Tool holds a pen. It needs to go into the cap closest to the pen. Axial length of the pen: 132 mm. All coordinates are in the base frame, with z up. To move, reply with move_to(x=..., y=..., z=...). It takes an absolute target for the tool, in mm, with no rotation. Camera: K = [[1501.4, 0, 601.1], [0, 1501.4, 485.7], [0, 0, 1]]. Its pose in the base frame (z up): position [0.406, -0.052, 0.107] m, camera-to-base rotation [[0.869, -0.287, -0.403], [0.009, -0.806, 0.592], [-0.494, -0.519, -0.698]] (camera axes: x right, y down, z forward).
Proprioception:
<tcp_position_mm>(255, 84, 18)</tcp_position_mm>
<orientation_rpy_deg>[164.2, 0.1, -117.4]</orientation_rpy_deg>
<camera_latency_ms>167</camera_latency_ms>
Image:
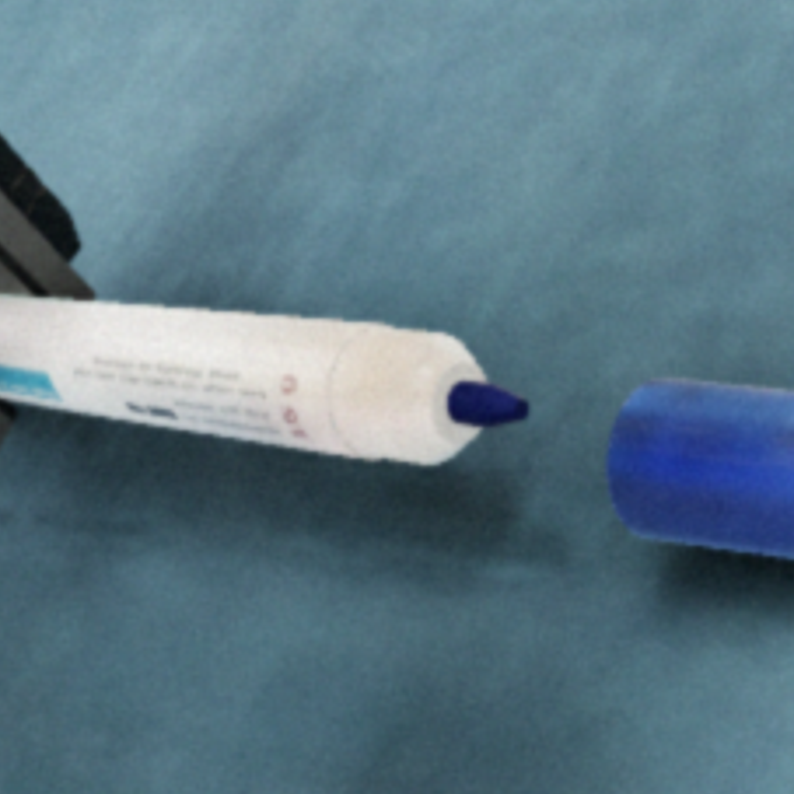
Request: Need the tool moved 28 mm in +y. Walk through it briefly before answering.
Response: Now at (255, 84, 18)
Move by (0, 28, 0)
x: 255 + 0 = 255
y: 84 + 28 = 112
z: 18 + 0 = 18
Answer: move_to(x=255, y=112, z=18)
